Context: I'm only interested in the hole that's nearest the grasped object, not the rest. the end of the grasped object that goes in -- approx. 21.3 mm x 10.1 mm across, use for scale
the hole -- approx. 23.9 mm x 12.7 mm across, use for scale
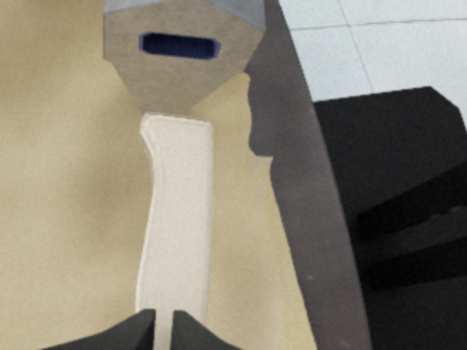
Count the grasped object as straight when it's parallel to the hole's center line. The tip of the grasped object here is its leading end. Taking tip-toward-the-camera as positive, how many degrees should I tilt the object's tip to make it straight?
7 degrees
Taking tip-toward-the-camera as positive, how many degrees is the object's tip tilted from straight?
-7 degrees
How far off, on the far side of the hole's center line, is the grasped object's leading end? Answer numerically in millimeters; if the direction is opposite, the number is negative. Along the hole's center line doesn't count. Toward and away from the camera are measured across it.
-3.3
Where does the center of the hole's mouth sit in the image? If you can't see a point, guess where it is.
(179, 46)
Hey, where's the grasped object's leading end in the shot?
(176, 120)
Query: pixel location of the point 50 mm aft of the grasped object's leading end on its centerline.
(166, 294)
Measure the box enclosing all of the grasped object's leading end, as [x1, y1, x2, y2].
[143, 109, 210, 130]
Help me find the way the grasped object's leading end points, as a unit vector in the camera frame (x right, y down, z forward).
[0.09, -0.89, 0.45]
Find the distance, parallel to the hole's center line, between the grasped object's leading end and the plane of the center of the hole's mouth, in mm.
26.5 mm
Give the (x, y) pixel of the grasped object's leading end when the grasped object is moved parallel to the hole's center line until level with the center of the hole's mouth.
(179, 41)
